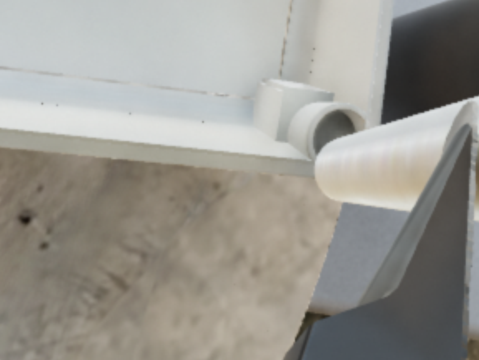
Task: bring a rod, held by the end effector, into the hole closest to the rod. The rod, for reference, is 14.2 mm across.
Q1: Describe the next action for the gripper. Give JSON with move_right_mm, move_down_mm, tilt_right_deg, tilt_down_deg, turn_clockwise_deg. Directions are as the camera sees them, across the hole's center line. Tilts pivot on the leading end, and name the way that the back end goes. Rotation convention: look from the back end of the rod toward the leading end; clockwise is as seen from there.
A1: {"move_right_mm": 2.2, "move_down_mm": -6.2, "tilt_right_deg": 4, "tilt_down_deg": 5, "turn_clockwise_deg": 0}
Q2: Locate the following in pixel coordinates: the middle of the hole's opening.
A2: (341, 139)
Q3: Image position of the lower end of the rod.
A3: (343, 169)
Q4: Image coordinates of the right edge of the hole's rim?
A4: (370, 139)
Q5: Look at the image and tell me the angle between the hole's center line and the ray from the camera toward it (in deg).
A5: 13
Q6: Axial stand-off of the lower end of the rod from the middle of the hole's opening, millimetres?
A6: Unclear from nearly end-on: probably 4 to 26 mm. A look from the side would settle it.
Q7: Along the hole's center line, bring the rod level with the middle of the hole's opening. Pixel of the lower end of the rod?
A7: (332, 165)
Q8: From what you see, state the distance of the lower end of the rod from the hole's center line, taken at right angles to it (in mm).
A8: 6.5
